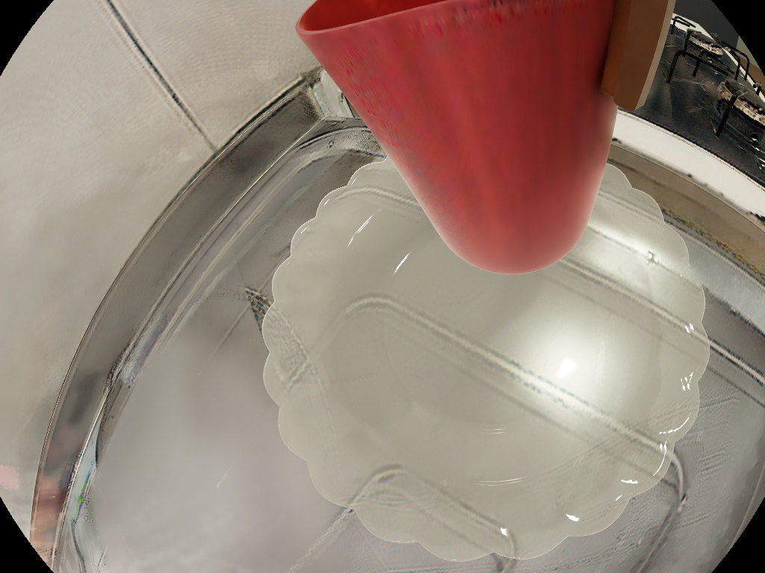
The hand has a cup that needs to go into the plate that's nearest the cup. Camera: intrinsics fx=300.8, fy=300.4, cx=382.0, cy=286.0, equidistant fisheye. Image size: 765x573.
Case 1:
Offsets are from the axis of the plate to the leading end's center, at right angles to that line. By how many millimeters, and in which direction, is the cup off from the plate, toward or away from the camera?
40.6 mm away from the camera
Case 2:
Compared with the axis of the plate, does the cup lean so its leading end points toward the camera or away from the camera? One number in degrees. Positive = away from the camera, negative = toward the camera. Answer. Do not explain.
9
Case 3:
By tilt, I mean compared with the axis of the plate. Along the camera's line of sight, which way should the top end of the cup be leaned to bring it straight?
Away from the camera
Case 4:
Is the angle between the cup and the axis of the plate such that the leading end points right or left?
Right
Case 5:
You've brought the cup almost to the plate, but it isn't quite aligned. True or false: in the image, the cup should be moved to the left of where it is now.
True
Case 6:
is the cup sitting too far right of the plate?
yes
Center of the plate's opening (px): (491, 284)
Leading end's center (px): (509, 201)
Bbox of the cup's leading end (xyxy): [435, 145, 586, 275]
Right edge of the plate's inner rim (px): (695, 313)
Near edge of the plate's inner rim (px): (432, 537)
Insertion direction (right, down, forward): [0.28, 0.45, 0.85]
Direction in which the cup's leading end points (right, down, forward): [0.42, 0.32, 0.85]
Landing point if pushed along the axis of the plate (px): (508, 211)
